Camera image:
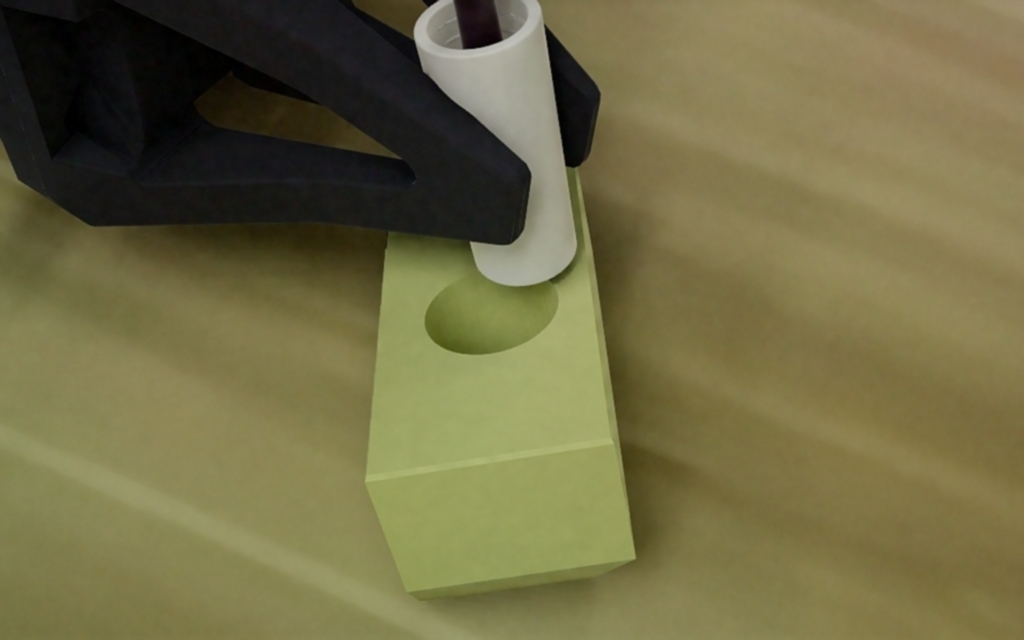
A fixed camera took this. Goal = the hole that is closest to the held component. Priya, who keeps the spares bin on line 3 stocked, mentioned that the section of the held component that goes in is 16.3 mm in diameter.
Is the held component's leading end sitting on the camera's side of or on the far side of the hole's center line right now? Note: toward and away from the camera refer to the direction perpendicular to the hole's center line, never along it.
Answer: far side

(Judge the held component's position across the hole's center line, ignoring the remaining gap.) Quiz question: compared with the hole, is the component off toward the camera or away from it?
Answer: Away from it

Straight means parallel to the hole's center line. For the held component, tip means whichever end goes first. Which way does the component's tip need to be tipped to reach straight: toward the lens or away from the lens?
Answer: Toward the lens, by 6°.

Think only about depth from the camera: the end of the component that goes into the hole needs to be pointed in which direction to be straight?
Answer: Toward the camera

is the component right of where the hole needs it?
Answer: yes

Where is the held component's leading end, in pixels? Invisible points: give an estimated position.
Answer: (525,251)

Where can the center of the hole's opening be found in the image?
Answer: (491,309)

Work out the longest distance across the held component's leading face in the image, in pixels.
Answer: 103

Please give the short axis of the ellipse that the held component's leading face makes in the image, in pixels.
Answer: 67

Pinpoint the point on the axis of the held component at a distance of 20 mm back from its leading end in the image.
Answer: (503,147)

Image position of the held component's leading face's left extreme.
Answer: (475,263)

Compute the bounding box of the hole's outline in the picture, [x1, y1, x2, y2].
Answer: [424, 267, 558, 354]

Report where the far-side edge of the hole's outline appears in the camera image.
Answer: (482,270)

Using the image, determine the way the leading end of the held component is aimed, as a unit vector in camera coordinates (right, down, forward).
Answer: [0.16, 0.70, 0.69]

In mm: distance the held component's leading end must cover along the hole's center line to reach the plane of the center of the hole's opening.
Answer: 2.8 mm

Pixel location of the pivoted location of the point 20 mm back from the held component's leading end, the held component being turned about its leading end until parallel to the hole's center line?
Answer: (501,139)

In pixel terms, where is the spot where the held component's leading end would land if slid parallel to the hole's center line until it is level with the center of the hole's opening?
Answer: (529,266)
